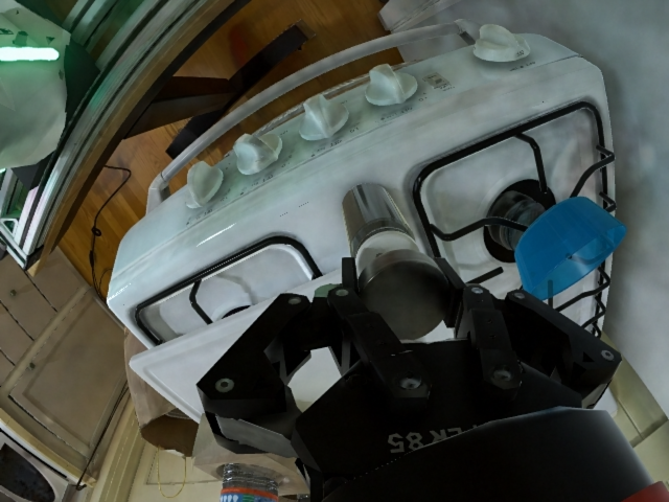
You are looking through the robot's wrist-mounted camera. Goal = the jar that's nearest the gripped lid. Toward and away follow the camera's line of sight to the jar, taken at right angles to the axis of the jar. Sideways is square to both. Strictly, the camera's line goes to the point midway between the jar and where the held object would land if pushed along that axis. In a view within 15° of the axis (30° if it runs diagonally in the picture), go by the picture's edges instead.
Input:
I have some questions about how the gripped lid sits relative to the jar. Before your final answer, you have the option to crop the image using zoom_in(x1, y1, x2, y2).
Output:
zoom_in(290, 170, 460, 340)
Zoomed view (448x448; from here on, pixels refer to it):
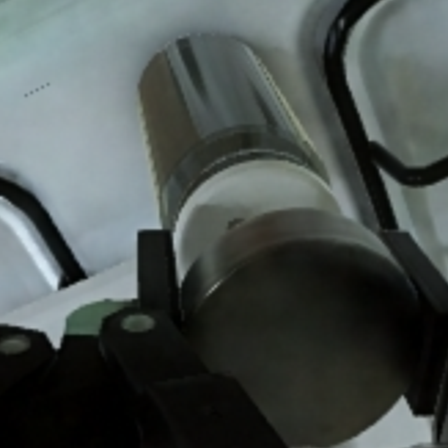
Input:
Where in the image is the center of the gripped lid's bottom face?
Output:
[289, 316]
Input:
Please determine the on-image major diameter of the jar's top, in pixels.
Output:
173 px
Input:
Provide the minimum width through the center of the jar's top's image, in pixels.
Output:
144 px
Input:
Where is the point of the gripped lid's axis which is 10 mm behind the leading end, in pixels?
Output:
[300, 344]
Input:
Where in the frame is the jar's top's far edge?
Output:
[286, 314]
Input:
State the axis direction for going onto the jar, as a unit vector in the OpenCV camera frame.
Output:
[-0.05, -0.49, 0.87]
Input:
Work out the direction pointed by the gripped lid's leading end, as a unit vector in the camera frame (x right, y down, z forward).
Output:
[-0.01, -0.38, 0.92]
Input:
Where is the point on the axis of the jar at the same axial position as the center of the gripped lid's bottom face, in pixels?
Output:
[298, 346]
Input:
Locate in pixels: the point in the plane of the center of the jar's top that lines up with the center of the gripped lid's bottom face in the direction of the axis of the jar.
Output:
[254, 221]
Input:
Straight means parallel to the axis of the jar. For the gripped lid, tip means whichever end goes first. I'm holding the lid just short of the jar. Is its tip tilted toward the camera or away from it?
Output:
Away from the camera.
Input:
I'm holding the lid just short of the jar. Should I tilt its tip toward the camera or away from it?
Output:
Toward the camera.
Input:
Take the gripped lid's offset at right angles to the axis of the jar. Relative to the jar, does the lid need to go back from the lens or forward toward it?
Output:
Back from the lens, 7.7 mm.
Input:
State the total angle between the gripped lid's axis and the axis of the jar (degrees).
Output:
8°
